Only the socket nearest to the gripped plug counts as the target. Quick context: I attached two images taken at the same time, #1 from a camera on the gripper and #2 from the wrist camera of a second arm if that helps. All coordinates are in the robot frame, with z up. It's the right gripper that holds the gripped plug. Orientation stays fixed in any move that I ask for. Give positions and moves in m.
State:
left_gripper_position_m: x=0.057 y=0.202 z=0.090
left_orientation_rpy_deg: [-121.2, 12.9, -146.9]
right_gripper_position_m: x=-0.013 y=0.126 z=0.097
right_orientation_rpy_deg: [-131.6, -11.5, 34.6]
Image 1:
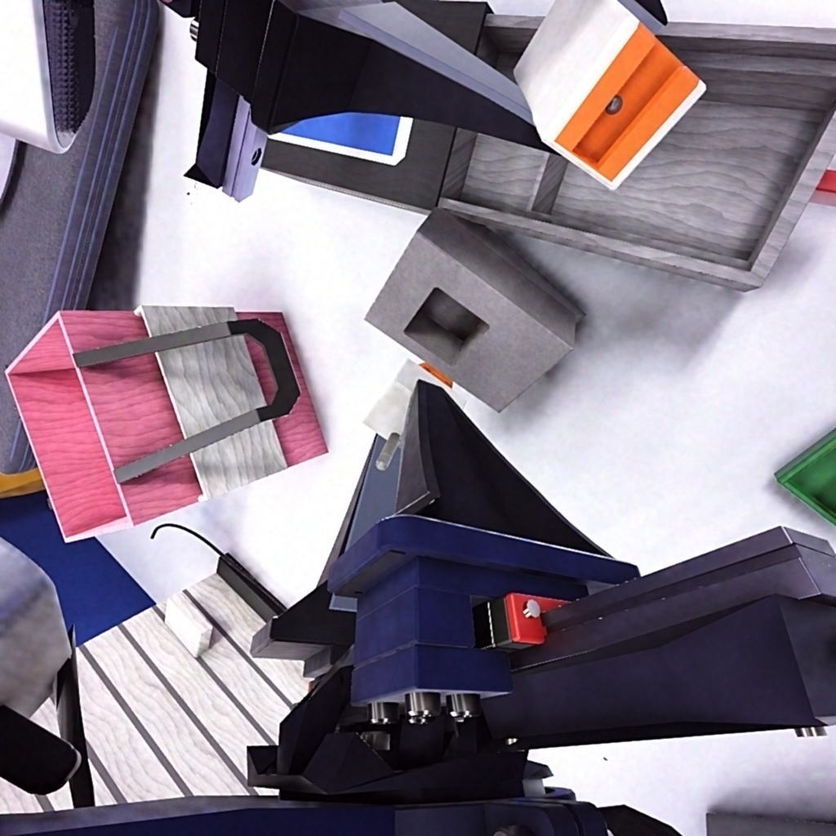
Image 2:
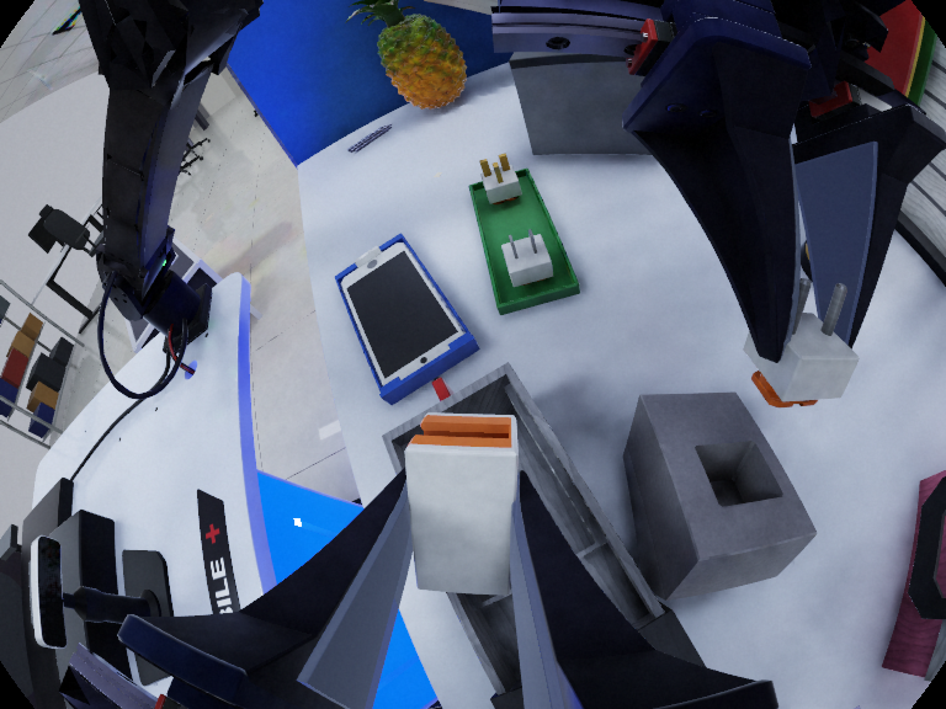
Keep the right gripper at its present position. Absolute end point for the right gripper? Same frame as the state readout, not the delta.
x=-0.013 y=0.126 z=0.097

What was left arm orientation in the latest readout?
[-121.2, 12.9, -146.9]
